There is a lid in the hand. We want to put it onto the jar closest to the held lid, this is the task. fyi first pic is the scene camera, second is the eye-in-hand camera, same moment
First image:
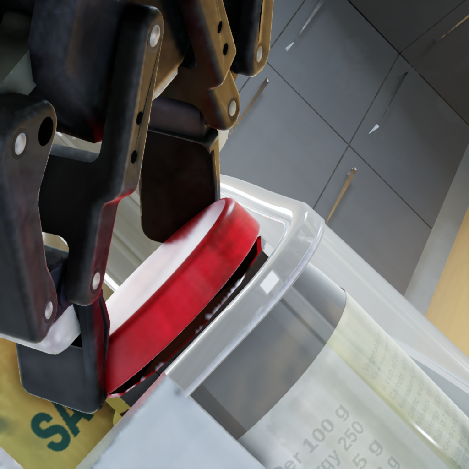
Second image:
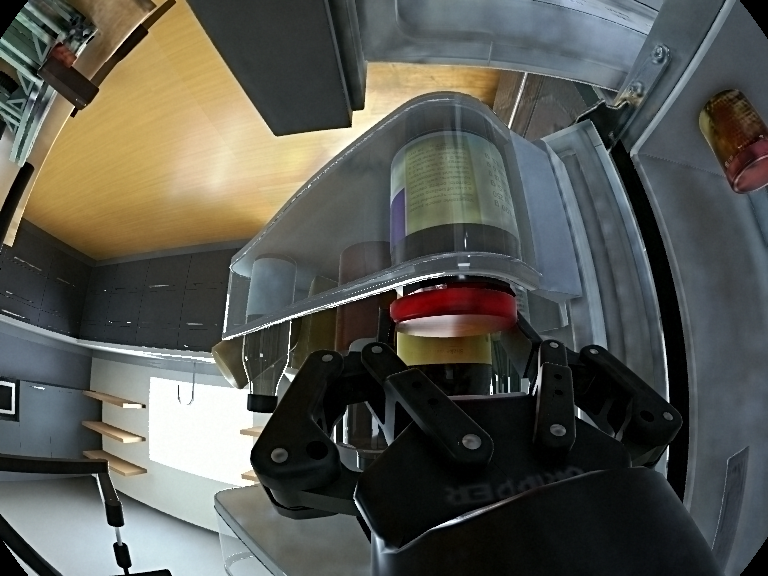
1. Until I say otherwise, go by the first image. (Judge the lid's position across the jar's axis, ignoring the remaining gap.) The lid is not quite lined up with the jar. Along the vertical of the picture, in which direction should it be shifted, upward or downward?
Upward
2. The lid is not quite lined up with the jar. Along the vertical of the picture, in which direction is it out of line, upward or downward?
Downward
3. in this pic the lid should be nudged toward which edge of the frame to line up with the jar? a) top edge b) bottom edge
a
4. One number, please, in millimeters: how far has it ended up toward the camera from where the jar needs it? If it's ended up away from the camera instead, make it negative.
-4.3 mm
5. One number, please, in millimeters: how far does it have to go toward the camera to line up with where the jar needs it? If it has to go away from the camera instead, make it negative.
+4.3 mm
